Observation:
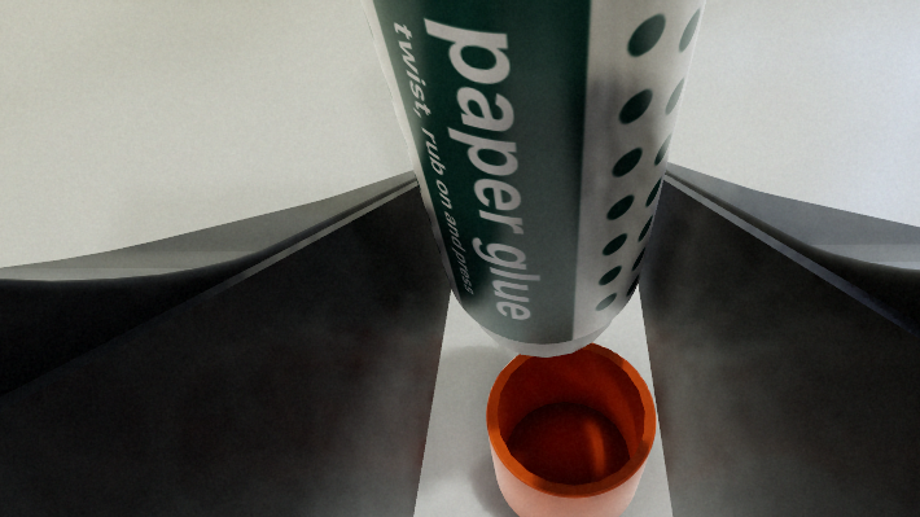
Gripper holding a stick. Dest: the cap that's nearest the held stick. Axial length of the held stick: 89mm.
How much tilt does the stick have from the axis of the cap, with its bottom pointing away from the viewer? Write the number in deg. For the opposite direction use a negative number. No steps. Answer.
+7.6

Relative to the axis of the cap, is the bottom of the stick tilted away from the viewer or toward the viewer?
Away

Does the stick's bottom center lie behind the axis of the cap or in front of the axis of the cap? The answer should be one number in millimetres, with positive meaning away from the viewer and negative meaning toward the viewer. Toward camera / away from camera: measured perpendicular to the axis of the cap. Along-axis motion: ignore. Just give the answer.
+11.3

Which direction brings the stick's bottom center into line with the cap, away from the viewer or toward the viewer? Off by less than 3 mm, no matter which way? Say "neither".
Toward
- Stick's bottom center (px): [543, 285]
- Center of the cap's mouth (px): [570, 412]
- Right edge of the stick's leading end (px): [621, 287]
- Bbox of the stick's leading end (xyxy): [468, 220, 620, 357]
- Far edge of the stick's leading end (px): [546, 219]
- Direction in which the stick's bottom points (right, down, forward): [0.08, 0.45, 0.89]
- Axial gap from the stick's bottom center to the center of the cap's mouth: 21.5 mm
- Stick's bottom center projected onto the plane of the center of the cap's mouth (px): [544, 351]
